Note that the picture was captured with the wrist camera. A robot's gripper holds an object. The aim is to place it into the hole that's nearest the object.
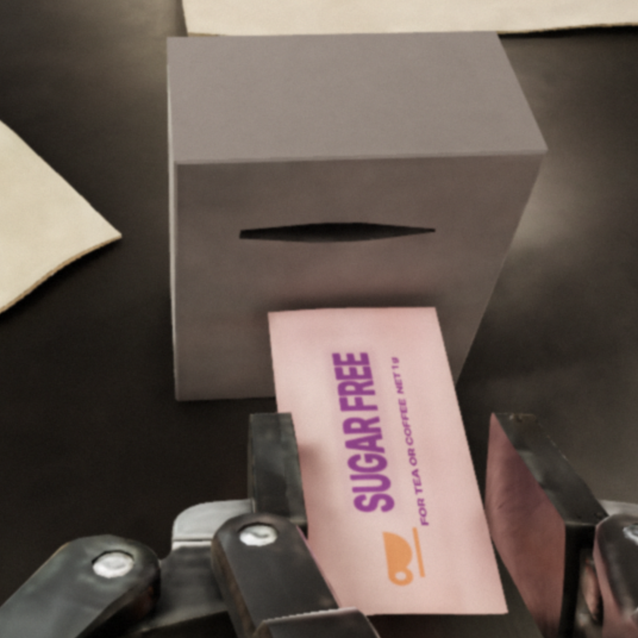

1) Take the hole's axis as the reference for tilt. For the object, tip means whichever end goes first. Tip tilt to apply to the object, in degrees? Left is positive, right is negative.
+2°
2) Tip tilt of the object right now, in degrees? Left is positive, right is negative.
-2°
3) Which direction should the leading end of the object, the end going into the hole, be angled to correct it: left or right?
left
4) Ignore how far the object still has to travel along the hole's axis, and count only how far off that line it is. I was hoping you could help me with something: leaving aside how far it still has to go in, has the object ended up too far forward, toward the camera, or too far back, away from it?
back
